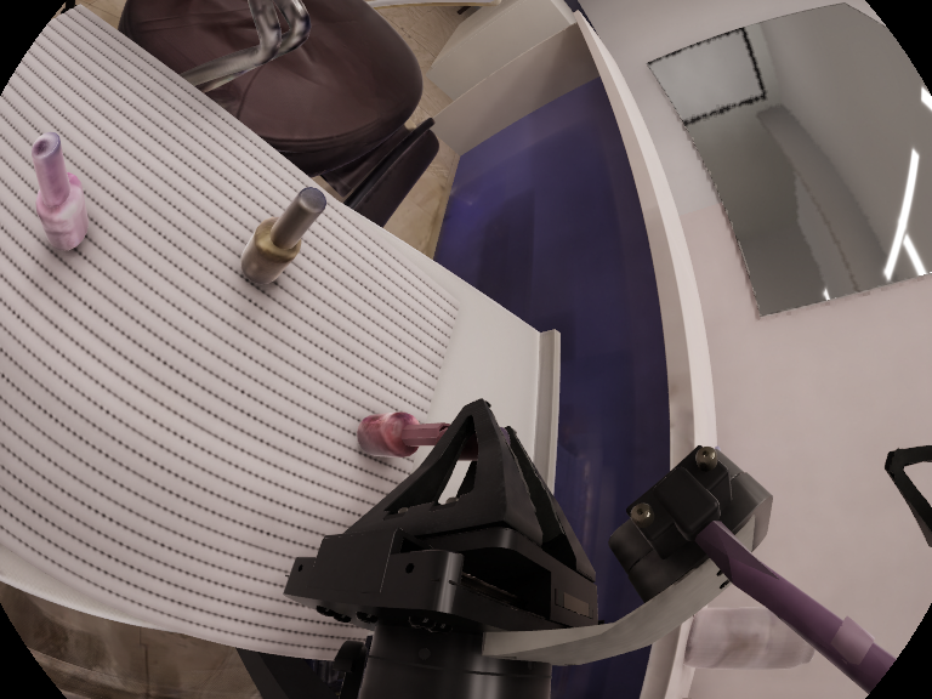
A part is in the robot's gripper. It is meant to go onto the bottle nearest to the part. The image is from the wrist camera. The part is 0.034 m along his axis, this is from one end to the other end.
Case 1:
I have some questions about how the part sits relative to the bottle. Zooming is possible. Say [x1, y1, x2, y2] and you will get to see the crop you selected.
[390, 370, 520, 500]
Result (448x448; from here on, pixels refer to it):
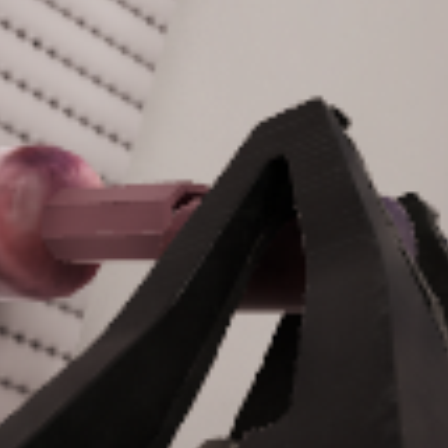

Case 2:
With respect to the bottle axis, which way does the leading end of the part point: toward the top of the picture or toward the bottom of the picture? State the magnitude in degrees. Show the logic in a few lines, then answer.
Leading end at (197, 256)
10 mm back along its center line: (248, 255)
If it were straight, that would be at (247, 256)
The difference has a component of 0.2 px toward the top of the picture
At about 7.28 px/mm, that's 0.2 / 7.28 = 0.0 mm
Its tail end leans asin(0.0 / 10) = 0° that way
=> 0 degrees
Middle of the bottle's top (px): (193, 221)
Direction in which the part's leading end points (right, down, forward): [-0.73, 0.19, 0.66]
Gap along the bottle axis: 4.3 mm
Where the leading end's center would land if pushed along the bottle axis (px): (177, 256)
